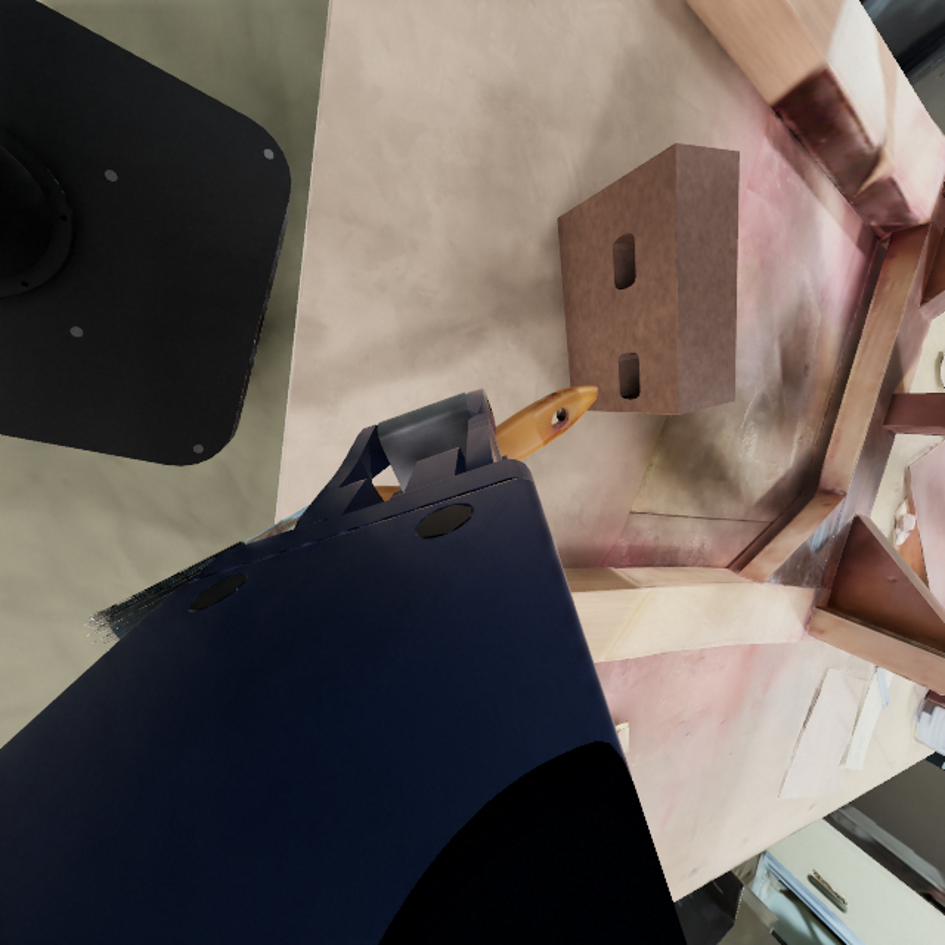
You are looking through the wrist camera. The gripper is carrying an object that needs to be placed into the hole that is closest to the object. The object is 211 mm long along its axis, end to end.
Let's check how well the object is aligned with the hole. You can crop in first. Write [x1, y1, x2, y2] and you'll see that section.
[430, 260, 660, 490]
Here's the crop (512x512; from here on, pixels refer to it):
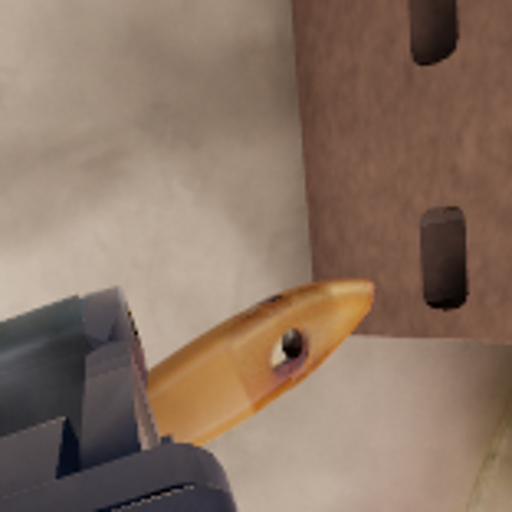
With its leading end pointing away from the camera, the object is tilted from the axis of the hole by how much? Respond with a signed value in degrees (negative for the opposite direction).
7
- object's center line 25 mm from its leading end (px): x=298, y=330
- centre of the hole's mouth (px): x=443, y=258
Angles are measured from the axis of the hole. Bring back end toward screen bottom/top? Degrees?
Toward screen top, 15°
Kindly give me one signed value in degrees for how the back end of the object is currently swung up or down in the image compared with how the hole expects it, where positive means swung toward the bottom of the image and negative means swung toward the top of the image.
+15°
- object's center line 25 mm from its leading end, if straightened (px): x=282, y=302
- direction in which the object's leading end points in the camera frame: [0.76, -0.48, 0.44]
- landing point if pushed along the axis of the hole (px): x=452, y=269
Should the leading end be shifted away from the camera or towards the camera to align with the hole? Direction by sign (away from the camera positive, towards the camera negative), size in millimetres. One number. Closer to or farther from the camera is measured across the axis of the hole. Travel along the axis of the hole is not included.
2.5
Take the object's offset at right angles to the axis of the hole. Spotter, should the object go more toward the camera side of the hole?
No
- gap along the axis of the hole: 25.9 mm
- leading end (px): x=370, y=285
